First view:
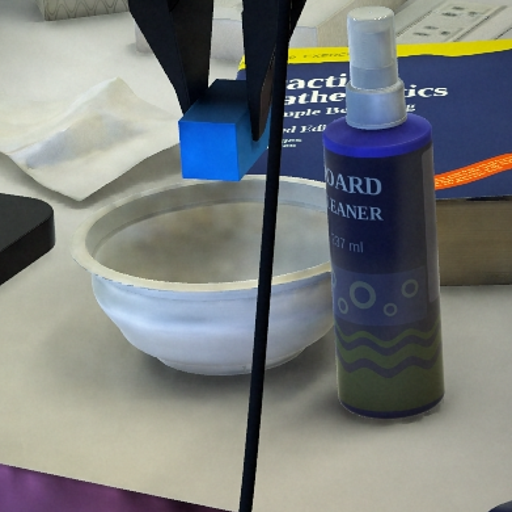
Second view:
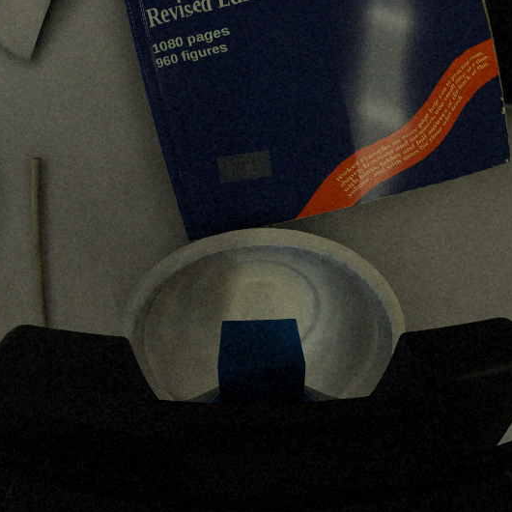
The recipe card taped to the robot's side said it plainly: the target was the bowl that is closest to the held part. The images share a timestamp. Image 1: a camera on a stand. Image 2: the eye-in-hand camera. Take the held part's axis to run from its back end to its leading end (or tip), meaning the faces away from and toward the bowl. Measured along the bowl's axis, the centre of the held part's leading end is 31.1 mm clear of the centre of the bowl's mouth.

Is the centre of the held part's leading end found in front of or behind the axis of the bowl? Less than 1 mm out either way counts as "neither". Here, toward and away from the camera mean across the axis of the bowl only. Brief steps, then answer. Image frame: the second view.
The second view: leading end at (260, 374), bowl at (262, 363)
The first view: leading end at (229, 158), bowl at (226, 230)
Let g be the gap along the axis, d the offset away from the second view's camera, and s the offset to the right in the second view
s ≈ -1.6 mm
In the second view it looks 4.9 mm out along the axis: 0.63 g + 0.78 d = 4.9
In the first view it looks 35.6 mm out along the axis: 0.93 g - 0.34 d - 0.11 s = 35.6
Solving: g = 31.2 mm, d = -18.9 mm
=> in front
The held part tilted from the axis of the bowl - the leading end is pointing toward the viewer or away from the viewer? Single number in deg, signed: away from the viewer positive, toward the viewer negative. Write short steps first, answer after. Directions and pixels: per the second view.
If it were straight, the held part would be seen about 41° from end-on
It's seen about 41° from end-on
Its back end leans 41 - 41 = 0°
=> 0
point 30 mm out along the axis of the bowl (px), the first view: (222, 173)
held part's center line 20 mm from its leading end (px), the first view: (226, 119)
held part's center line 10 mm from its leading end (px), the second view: (260, 390)
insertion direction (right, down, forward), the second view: [-0.02, -0.17, 0.98]
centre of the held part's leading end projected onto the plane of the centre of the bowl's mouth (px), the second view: (258, 335)
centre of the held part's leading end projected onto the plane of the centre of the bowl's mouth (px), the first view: (233, 217)
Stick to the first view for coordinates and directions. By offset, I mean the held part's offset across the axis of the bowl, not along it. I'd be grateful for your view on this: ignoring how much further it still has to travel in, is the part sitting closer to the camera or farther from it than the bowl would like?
farther
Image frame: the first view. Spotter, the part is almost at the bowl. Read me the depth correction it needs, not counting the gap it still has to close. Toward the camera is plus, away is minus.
+18.4 mm
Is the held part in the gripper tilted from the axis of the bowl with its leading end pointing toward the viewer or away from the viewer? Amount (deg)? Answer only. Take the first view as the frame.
1 degree away
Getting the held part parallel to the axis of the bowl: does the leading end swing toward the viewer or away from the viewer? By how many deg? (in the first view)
1 degree toward
